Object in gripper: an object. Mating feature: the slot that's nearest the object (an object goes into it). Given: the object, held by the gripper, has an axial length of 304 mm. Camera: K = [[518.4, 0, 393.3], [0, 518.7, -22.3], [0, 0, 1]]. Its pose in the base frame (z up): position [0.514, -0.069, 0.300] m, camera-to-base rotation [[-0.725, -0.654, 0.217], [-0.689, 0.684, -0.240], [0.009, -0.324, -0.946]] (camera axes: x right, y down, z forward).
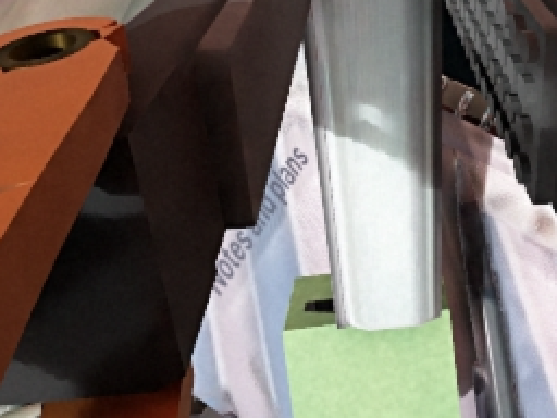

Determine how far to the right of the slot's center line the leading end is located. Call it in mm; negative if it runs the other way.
6

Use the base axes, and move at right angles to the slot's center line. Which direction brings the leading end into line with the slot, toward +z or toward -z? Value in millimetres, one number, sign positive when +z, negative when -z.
-13

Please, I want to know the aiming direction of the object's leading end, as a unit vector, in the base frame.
[-0.54, 0.51, -0.67]

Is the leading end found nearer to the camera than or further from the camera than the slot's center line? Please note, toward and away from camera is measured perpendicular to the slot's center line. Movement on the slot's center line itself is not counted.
Nearer

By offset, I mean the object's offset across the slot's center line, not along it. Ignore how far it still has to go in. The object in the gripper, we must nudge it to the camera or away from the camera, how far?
Away from the camera, 15 mm.

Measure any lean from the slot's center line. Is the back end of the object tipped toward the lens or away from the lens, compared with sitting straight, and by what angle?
Toward the lens, 19°

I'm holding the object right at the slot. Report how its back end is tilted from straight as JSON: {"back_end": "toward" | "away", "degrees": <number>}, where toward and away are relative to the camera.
{"back_end": "toward", "degrees": 19}

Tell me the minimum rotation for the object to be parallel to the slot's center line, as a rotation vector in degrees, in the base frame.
[11, 15, 3]

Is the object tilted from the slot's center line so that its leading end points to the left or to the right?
Left

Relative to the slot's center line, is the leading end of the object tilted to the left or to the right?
Left
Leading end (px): (389, 323)
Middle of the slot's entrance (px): (365, 301)
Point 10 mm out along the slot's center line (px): (362, 272)
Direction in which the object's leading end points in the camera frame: [0.03, 0.92, 0.40]
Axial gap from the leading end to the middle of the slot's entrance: 3 mm
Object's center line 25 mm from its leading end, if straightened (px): (380, 243)
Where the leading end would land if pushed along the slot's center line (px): (390, 332)
